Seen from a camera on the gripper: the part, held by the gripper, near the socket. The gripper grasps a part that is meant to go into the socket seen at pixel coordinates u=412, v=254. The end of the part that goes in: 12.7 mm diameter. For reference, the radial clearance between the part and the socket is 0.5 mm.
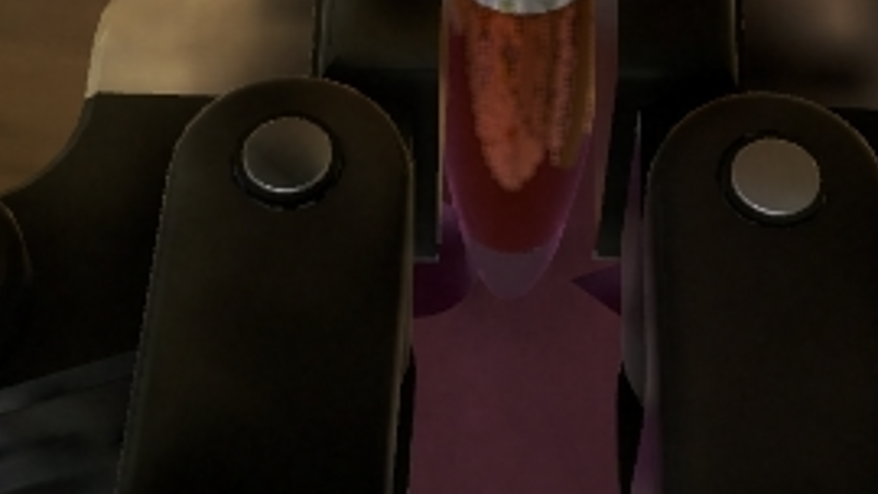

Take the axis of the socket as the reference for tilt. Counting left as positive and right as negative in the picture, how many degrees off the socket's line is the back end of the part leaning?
6°
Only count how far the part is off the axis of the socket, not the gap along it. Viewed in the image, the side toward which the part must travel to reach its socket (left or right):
Left
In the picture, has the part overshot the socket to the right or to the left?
It has overshot to the right.
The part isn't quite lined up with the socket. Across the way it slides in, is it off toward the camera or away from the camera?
toward
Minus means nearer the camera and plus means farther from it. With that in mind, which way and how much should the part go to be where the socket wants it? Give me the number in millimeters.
+3 mm
